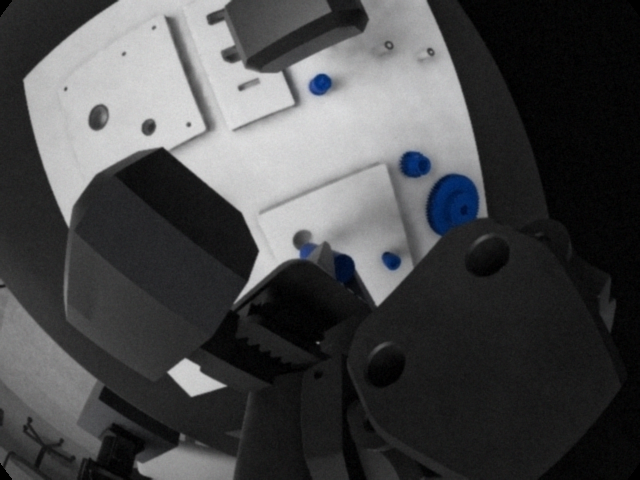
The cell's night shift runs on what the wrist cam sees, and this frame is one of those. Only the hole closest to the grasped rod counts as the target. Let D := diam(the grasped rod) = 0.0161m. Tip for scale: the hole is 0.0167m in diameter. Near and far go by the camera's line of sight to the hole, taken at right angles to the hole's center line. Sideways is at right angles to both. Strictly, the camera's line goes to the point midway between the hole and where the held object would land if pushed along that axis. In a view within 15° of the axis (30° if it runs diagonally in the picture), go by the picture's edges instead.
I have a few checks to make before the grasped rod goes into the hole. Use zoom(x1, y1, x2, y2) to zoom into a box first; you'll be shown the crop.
zoom(270, 220, 370, 320)
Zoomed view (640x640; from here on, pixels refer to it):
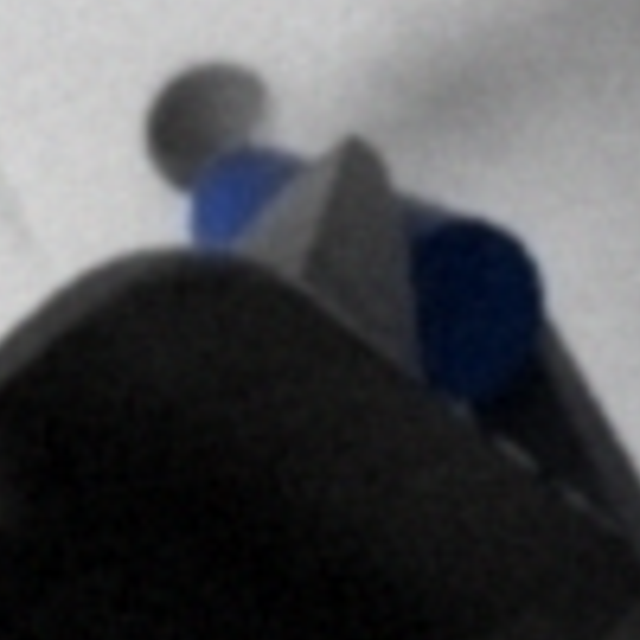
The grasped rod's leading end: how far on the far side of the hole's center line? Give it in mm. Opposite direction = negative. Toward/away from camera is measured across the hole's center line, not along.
+4.3
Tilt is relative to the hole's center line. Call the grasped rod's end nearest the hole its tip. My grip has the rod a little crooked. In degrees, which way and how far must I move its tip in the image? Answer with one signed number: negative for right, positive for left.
-13.5°
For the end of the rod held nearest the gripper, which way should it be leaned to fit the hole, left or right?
left
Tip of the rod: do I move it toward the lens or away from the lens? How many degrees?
Toward the lens, 5.2°
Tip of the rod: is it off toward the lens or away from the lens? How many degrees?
Away from the lens, 5.2°
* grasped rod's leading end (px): (258, 218)
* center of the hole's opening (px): (217, 131)
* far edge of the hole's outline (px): (247, 190)
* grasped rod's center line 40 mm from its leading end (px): (416, 293)
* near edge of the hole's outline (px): (186, 70)
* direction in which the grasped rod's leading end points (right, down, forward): [-0.38, -0.12, 0.92]
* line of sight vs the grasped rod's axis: 22.5°
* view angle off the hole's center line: 20.3°
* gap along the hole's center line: 18.4 mm
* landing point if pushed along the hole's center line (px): (229, 163)
